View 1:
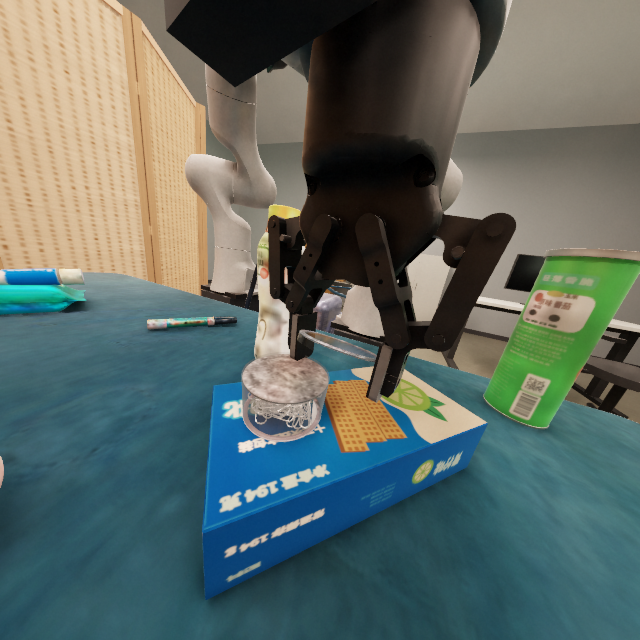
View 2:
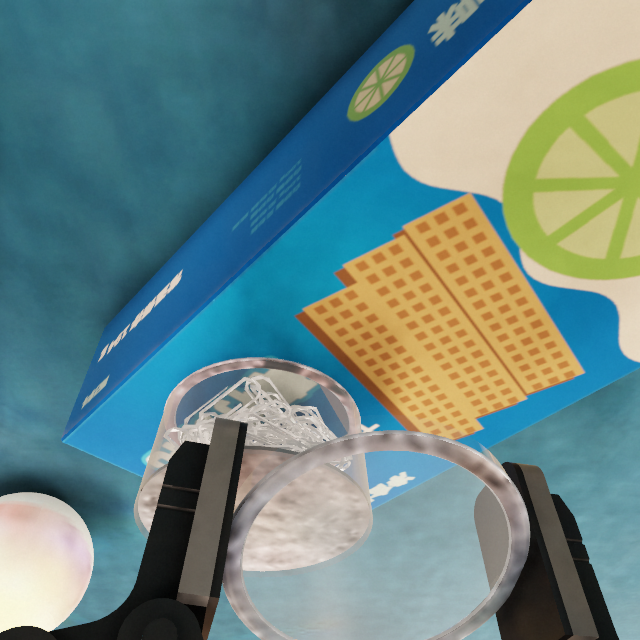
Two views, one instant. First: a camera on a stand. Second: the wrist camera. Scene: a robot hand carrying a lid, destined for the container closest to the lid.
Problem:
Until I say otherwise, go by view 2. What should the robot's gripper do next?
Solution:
Swing the lid's rear end 4° to the left and 18° away from the viewer, pivoting on its leading end. Shift the lid 26.4 mm to the left and 21.4 mm away from the viewer. Then slide it straight on.

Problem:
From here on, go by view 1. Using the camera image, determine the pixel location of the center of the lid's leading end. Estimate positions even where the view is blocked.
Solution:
(337, 352)

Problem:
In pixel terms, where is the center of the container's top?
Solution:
(287, 373)

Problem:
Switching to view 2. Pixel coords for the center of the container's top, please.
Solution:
(254, 518)

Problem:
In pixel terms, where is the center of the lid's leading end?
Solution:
(372, 540)

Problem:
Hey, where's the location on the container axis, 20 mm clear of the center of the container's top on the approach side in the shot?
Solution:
(247, 600)

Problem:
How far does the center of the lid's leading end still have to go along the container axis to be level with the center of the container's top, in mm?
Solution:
16.8 mm

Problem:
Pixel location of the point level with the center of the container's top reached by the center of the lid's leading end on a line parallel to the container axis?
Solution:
(367, 469)

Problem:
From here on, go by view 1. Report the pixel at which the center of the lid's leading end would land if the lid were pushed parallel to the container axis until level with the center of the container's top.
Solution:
(333, 372)

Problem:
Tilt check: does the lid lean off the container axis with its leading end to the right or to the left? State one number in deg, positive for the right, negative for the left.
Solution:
-10

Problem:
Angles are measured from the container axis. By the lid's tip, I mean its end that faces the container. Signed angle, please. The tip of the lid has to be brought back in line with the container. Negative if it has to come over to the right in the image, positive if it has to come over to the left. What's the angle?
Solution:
-10°
